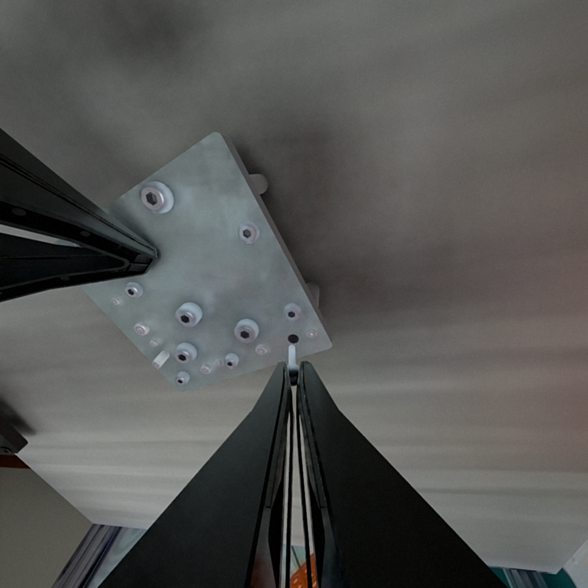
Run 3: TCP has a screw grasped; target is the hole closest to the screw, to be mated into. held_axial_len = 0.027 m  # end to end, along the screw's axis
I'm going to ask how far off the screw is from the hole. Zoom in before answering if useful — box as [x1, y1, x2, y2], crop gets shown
[230, 290, 330, 390]
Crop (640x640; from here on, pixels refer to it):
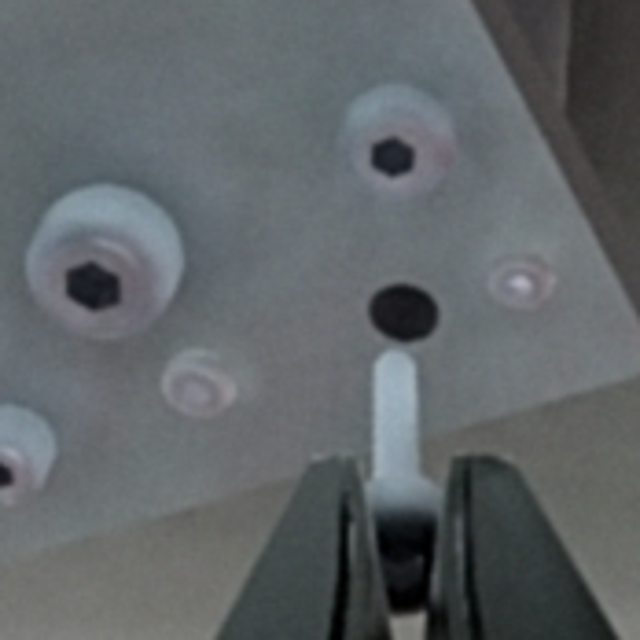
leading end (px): (394, 365)
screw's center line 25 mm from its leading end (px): (398, 546)
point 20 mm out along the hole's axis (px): (371, 480)
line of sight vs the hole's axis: 39°
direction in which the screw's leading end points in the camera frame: [-0.02, -0.25, 0.97]
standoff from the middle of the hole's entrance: 10.1 mm
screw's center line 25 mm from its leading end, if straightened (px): (345, 616)
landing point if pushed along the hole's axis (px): (409, 288)
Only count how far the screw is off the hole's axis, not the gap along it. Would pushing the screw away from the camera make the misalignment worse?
No
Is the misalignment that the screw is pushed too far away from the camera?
No
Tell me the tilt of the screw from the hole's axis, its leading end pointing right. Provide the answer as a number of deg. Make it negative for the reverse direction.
-6
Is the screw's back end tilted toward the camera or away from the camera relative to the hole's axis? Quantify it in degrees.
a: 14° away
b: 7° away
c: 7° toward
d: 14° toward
d
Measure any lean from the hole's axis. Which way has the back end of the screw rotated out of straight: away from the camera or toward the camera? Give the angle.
Toward the camera, 14°
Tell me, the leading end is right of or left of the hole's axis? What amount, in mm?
right, 0.1 mm
